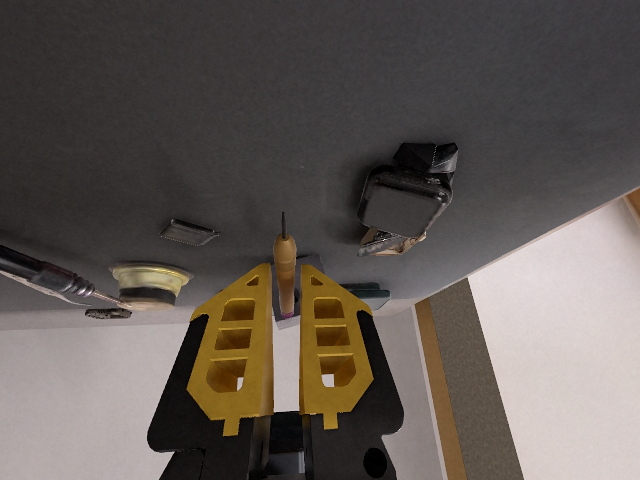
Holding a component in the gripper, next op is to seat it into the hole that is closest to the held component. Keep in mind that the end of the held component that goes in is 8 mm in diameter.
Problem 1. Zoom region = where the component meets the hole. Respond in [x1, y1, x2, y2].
[230, 260, 350, 380]
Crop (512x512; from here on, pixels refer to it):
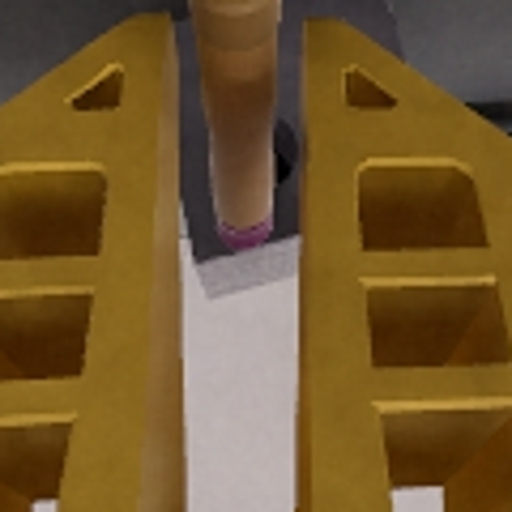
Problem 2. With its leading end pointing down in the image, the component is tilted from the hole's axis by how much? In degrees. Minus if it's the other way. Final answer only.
+9
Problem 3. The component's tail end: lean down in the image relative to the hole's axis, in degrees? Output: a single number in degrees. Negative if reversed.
-9
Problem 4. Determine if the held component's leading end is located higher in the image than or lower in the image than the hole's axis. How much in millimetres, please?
lower, 17.4 mm
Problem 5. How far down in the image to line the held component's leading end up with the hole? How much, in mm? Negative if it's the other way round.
-17.4
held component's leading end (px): [244, 223]
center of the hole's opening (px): [258, 150]
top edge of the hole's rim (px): [260, 111]
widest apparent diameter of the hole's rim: 80 px
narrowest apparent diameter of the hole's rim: 78 px
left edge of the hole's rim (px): [218, 149]
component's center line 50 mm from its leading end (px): [238, 70]
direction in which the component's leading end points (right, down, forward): [-0.09, 0.54, 0.83]
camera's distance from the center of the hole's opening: 20.5 cm
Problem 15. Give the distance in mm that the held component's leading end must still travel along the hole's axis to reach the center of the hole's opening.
Can't tell exactly from nearly end-on: about 13 to 34 mm. A look from the side would settle it.
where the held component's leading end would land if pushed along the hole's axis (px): [246, 255]
